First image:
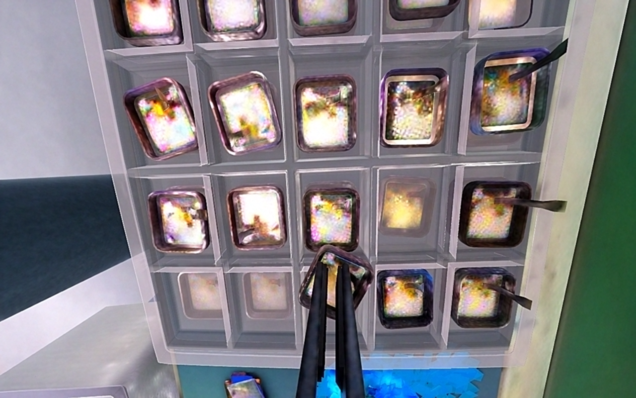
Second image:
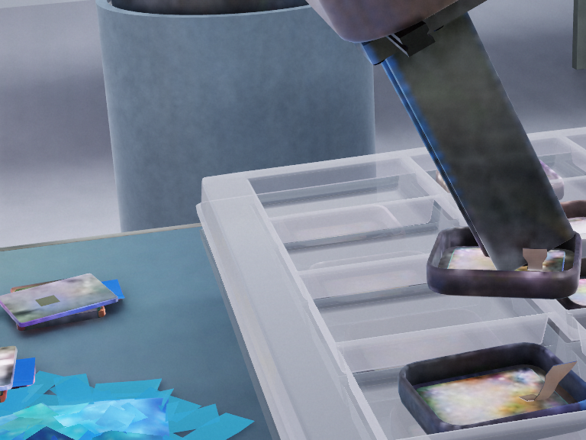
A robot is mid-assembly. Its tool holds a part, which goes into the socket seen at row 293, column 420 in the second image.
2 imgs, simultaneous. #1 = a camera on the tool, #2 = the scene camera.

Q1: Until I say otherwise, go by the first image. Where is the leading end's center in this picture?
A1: (334, 279)
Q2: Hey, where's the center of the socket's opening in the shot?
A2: (334, 311)
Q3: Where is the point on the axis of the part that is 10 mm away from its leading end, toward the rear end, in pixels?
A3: (335, 288)
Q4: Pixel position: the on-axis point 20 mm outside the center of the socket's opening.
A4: (336, 335)
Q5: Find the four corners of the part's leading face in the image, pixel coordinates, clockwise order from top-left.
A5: (322, 240), (375, 263), (345, 315), (296, 293)
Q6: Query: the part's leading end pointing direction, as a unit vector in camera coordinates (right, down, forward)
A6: [0.06, -0.19, 0.98]
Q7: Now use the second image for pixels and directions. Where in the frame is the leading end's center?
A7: (505, 275)
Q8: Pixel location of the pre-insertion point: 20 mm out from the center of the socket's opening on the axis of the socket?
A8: (419, 233)
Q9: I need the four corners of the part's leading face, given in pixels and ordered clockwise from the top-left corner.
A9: (442, 250), (581, 254), (576, 302), (424, 296)
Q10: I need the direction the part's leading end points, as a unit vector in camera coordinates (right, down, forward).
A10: [0.07, 0.94, 0.33]
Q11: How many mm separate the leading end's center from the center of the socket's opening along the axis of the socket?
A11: 2.4 mm
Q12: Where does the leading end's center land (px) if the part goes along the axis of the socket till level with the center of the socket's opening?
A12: (505, 282)
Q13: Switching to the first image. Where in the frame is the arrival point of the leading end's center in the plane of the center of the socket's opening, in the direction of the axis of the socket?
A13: (334, 277)
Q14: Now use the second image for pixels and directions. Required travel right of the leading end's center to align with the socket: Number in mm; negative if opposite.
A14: -26.5
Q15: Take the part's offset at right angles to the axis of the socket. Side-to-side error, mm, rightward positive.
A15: 26.5 mm
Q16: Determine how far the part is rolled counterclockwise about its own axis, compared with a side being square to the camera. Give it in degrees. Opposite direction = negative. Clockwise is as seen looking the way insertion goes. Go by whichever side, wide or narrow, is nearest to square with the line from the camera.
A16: -5
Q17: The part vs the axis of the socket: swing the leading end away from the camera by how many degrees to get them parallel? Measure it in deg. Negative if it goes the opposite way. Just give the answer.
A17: 1
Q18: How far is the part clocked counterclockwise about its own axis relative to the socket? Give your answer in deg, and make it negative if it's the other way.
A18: -26
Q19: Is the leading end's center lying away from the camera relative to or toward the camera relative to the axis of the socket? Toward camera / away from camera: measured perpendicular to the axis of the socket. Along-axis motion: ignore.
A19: Away
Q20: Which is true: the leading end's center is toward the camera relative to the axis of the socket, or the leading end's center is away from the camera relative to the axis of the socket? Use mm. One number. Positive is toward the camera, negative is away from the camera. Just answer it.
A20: -8.8
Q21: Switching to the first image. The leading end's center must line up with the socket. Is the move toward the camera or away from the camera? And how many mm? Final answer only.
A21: Away, 27.9 mm
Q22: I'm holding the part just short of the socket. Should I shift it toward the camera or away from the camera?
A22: I should shift it away from the camera.
